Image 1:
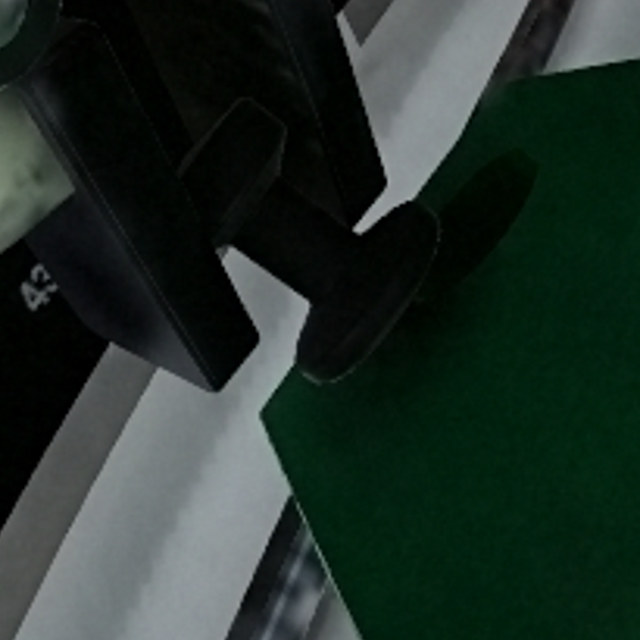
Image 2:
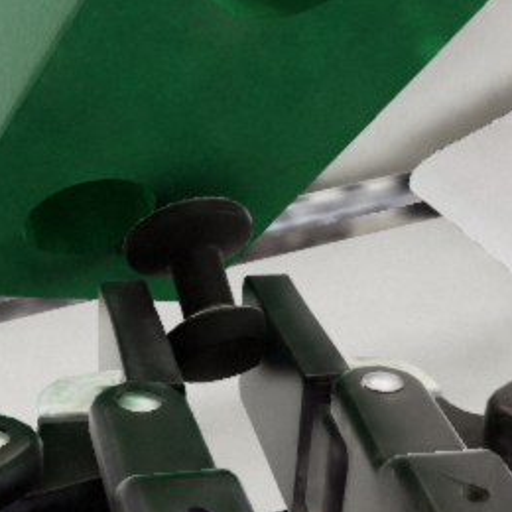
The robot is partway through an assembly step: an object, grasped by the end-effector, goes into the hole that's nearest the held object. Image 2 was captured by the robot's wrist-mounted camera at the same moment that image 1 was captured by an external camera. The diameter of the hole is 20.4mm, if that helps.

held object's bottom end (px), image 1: [378, 300]
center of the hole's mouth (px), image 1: [469, 222]
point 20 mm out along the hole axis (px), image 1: [323, 102]
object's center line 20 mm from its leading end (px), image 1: [209, 176]
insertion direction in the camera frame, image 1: [0.72, 0.57, 0.39]
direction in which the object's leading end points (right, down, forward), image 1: [0.75, 0.56, 0.35]
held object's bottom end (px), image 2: [185, 229]
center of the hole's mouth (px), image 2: [89, 218]
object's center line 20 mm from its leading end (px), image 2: [220, 349]
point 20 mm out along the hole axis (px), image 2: [121, 335]
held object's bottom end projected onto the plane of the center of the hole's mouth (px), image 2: [176, 203]
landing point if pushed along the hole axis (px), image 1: [416, 328]
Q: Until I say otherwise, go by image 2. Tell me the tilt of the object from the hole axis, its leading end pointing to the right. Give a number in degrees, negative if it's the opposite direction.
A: 1
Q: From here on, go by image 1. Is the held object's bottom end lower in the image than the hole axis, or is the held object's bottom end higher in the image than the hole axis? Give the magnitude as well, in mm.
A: lower, 11.9 mm
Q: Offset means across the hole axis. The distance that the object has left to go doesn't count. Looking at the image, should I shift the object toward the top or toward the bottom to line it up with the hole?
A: Shift it toward the top of the image.
